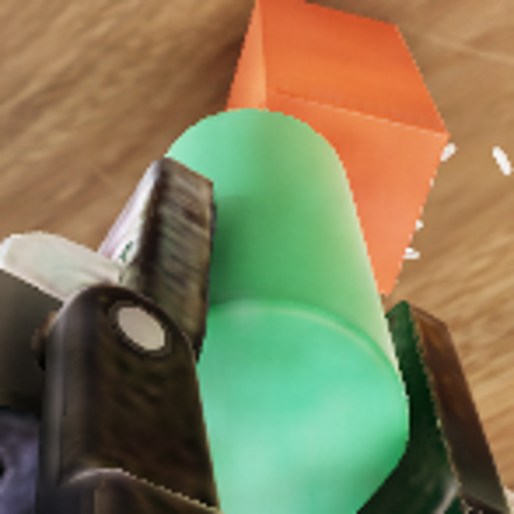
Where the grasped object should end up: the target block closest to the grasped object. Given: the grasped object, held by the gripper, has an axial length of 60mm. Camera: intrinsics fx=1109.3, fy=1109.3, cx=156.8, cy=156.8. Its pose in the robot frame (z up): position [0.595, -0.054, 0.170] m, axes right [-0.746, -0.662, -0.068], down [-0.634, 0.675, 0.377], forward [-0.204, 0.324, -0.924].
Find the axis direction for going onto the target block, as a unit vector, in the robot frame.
[0.00, 0.00, -1.00]
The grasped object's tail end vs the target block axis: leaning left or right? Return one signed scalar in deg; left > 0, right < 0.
-0.2
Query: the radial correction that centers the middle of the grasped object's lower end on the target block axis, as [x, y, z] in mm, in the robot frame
[-10.2, -6.9, 0.0]
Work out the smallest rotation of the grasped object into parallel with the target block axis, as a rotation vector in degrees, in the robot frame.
[-1, 0, 0]
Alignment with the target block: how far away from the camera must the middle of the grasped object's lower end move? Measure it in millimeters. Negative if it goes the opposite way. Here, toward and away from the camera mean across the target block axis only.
3.3
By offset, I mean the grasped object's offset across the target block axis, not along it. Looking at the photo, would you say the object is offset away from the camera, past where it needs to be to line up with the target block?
No
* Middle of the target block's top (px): [330, 195]
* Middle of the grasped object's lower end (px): [251, 196]
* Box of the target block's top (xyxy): [215, 86, 452, 298]
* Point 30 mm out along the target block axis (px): [348, 291]
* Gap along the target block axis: 4.7 mm
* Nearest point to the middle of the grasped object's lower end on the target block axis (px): [332, 208]
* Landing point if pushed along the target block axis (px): [251, 184]
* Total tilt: 0.7 degrees
